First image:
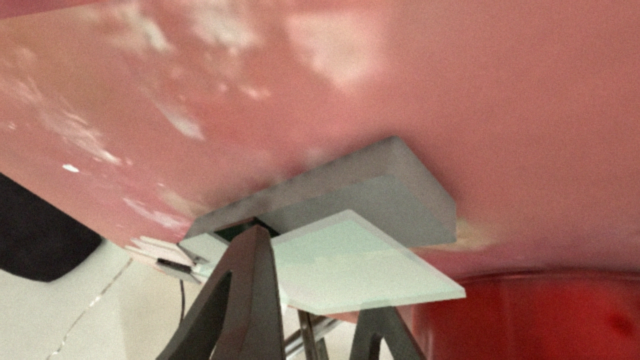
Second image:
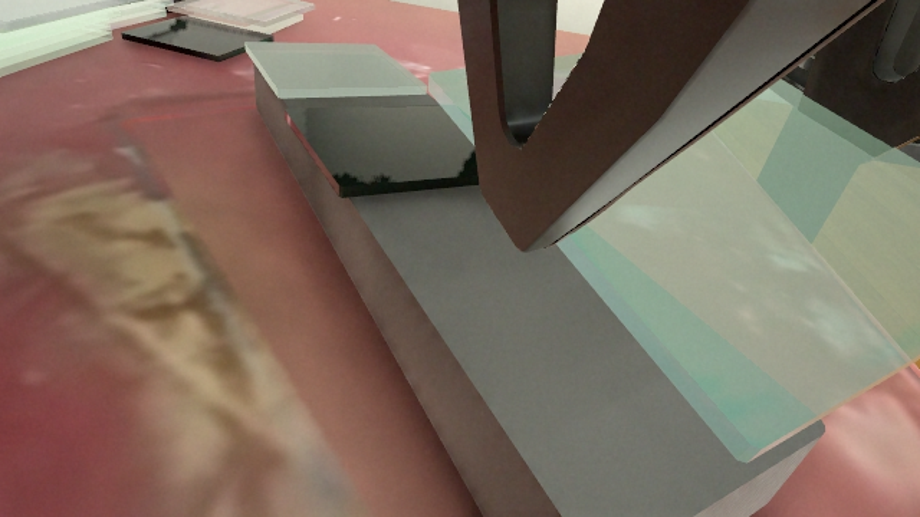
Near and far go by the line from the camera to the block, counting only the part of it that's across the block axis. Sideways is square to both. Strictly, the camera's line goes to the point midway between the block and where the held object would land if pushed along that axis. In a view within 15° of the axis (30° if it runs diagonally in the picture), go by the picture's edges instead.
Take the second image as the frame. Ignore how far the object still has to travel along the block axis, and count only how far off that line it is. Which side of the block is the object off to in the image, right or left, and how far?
Right, 19.2 mm

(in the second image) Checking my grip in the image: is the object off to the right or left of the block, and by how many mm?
Right, 19.2 mm

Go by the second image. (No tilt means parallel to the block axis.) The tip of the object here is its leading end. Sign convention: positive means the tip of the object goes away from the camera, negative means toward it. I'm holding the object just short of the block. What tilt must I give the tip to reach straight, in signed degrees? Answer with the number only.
-10

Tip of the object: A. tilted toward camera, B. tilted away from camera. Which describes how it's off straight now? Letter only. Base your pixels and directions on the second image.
B
